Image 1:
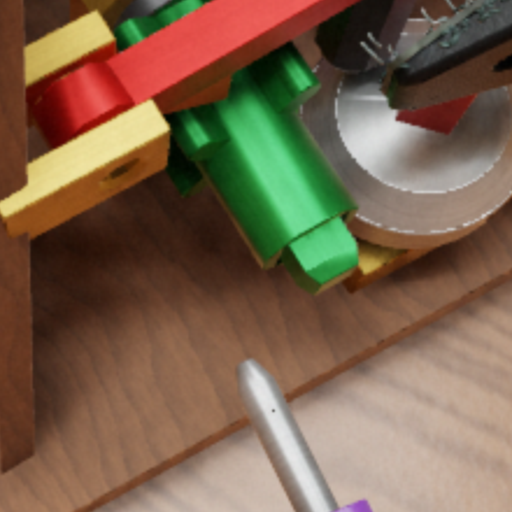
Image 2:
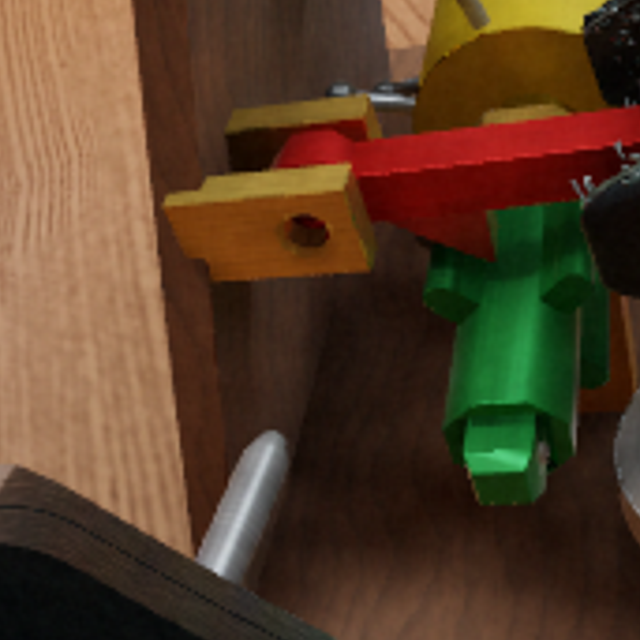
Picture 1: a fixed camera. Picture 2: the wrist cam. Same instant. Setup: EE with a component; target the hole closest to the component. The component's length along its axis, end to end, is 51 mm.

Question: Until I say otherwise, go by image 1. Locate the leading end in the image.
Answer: (243, 362)
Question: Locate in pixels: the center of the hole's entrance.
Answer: (123, 173)
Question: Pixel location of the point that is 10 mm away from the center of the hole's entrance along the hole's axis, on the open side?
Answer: (157, 228)
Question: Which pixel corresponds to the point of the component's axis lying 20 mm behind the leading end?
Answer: (305, 486)
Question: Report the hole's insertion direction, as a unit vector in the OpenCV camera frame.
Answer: [-0.48, -0.84, 0.25]
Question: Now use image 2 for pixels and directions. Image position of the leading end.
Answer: (275, 437)
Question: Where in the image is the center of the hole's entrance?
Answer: (305, 236)
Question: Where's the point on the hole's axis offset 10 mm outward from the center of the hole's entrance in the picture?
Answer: (291, 284)
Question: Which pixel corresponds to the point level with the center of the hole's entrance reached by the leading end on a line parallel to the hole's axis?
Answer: (323, 257)
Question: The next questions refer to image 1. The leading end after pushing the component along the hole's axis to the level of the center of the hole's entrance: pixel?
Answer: (132, 178)
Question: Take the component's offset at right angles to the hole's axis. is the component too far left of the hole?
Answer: no
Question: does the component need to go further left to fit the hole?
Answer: yes
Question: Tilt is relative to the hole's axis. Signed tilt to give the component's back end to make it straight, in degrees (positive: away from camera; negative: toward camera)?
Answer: +3°
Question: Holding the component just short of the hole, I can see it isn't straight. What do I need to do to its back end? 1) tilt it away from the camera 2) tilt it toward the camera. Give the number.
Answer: 1
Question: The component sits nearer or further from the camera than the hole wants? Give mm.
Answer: Further, 4.7 mm.
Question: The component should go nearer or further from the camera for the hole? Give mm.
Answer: Nearer, 4.7 mm.
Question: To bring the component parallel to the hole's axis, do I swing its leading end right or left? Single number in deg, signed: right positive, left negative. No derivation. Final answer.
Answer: -5
